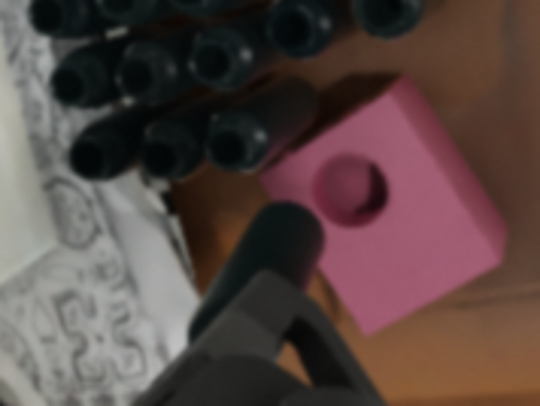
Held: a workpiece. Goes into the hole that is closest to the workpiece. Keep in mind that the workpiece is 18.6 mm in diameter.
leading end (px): (287, 236)
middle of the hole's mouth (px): (349, 190)
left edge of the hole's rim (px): (311, 187)
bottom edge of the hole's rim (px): (348, 228)
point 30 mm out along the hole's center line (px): (324, 222)
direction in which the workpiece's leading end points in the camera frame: [0.25, -0.34, 0.91]
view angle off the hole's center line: 20 deg
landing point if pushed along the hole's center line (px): (338, 178)
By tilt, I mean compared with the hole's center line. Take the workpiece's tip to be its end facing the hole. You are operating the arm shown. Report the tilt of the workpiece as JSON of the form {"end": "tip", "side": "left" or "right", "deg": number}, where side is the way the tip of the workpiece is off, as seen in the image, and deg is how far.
{"end": "tip", "side": "left", "deg": 5}
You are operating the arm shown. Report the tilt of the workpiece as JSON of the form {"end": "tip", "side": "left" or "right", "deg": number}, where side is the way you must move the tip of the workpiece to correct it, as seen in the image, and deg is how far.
{"end": "tip", "side": "right", "deg": 5}
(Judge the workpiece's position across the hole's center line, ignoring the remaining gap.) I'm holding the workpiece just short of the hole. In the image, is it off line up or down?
up
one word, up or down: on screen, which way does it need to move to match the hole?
down
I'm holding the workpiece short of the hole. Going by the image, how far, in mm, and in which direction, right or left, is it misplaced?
4 mm, left
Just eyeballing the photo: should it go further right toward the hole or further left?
It should go further right.
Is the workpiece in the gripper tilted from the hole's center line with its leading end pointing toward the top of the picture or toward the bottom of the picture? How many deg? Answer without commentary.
3 deg up
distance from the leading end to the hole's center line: 5 mm
